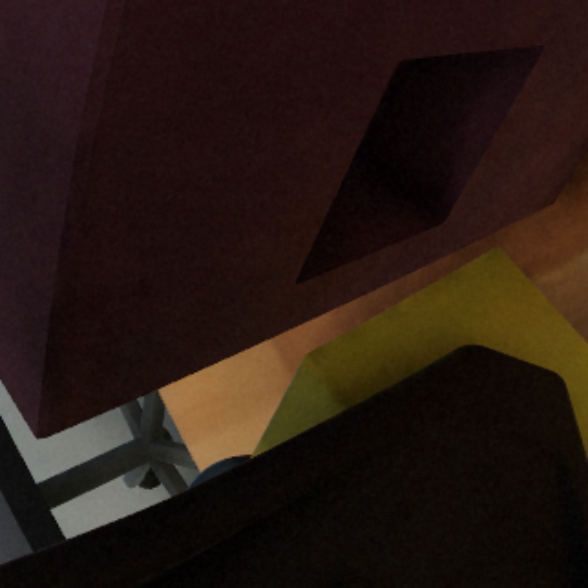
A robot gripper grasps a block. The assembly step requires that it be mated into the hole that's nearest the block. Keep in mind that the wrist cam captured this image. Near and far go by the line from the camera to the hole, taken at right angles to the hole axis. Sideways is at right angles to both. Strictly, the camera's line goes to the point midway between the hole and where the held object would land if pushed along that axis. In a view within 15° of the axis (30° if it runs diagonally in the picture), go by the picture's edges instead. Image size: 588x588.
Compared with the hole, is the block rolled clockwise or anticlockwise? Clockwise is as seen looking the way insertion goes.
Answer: anticlockwise

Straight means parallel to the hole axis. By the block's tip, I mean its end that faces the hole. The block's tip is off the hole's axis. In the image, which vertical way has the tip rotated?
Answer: Up

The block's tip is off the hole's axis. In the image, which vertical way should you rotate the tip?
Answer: Down

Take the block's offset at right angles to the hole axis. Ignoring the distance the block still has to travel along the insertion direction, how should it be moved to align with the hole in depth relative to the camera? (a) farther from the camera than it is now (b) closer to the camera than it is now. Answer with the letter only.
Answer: a

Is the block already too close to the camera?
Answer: Yes

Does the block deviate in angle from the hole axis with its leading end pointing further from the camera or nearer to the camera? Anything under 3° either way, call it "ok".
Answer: ok

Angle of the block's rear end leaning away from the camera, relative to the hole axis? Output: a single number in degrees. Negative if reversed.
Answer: +2

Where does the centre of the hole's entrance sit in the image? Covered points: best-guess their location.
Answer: [426, 159]

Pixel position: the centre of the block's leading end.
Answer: [366, 363]

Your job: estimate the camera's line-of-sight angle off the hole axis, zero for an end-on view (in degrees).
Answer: 68°

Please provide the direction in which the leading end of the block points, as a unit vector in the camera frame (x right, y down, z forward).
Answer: [-0.60, -0.70, 0.38]

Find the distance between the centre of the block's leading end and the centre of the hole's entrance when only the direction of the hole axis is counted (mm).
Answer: 13.4 mm

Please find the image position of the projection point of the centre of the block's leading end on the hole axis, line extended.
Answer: [504, 228]

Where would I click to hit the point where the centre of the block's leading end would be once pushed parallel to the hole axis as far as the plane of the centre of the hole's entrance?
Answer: [293, 285]

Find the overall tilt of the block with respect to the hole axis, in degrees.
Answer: 5°
